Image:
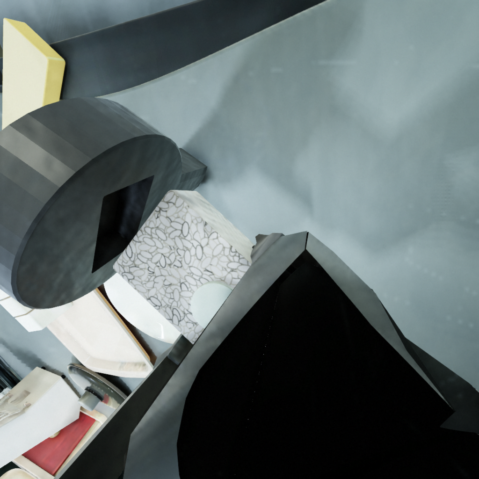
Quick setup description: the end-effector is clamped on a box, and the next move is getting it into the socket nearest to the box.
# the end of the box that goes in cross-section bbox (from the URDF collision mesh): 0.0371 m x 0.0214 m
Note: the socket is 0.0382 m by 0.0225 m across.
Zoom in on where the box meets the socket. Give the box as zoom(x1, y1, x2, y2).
zoom(40, 90, 290, 340)
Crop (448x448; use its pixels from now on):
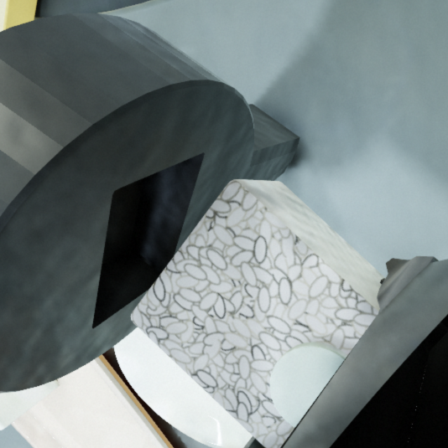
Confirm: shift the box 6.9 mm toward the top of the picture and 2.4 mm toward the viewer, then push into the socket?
Not yet. That move goes the wrong way. Swing the box's rear end 8° toward the top of the picture, pivoting on its leading end. Roll it 21° anticlockwise, as seen from its rear end. Shift the box 6.9 mm toward the bottom of the picture and 2.4 mm toward the viewer. Then guide it straight in.
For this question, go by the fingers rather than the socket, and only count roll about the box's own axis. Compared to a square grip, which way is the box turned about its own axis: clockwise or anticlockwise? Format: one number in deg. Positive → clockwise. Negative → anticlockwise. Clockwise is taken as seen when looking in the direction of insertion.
6
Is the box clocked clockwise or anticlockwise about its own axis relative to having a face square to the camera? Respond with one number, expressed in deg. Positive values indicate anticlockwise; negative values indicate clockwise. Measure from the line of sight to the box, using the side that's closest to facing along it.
27
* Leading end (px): (206, 244)
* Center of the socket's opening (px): (146, 243)
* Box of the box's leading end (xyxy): [125, 175, 278, 318]
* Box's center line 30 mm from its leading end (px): (309, 340)
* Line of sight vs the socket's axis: 67°
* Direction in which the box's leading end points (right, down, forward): [-0.73, -0.68, 0.03]
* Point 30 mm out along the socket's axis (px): (267, 328)
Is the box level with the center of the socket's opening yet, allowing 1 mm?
No
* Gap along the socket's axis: 8.8 mm
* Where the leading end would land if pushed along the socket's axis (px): (172, 220)
